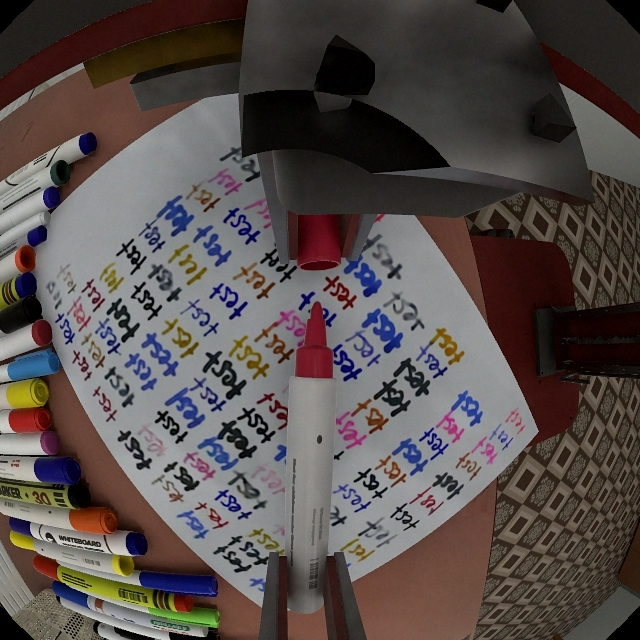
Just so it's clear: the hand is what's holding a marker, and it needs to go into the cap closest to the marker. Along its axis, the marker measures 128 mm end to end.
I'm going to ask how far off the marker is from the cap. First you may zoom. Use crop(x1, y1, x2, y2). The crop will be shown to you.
crop(260, 230, 400, 370)
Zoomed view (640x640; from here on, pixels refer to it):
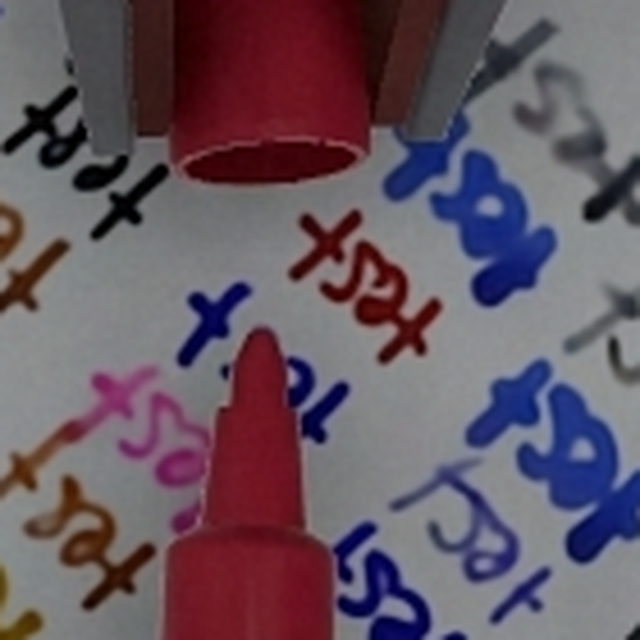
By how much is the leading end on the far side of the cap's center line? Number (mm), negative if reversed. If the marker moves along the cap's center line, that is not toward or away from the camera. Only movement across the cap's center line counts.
-1.6
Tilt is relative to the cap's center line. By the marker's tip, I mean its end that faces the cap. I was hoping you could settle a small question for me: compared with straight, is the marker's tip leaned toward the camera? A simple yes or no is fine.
No
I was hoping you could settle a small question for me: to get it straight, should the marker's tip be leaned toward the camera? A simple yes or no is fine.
Yes
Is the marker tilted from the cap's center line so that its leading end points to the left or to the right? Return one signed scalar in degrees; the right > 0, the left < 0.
7
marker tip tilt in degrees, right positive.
7
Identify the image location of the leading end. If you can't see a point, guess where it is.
(261, 325)
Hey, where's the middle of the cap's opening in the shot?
(270, 164)
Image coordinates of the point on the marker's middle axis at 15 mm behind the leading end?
(252, 518)
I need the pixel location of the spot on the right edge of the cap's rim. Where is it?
(357, 158)
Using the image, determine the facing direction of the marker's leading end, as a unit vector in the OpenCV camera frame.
[0.05, -0.99, 0.16]
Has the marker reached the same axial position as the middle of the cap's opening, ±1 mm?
no
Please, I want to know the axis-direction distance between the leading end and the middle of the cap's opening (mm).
13.1
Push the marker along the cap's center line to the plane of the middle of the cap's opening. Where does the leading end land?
(250, 161)
